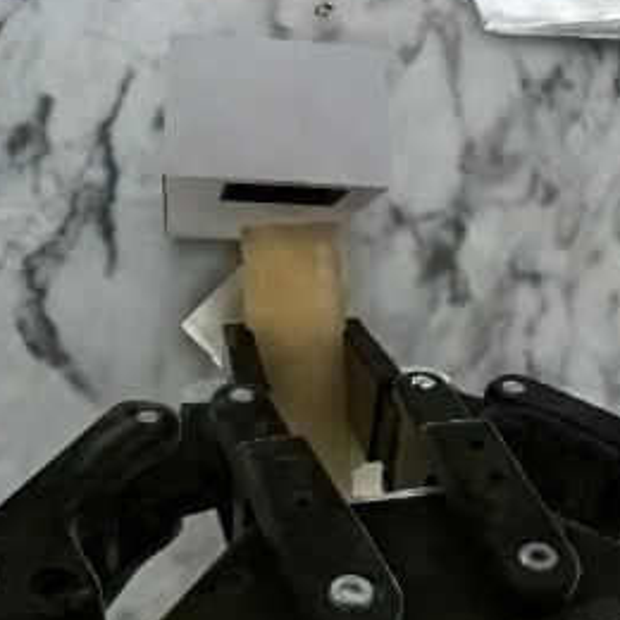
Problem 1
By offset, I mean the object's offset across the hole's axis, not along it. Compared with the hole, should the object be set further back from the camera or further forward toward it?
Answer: Further forward

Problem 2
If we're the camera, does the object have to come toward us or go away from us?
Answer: toward us

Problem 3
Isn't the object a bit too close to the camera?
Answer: No

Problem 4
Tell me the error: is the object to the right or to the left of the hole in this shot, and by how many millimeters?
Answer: To the right, 1.7 millimeters

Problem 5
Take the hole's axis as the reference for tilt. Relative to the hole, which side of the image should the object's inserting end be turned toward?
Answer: Right

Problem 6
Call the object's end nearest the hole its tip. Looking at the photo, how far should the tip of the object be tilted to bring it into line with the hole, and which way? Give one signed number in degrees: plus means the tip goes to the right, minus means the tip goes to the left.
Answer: 5°
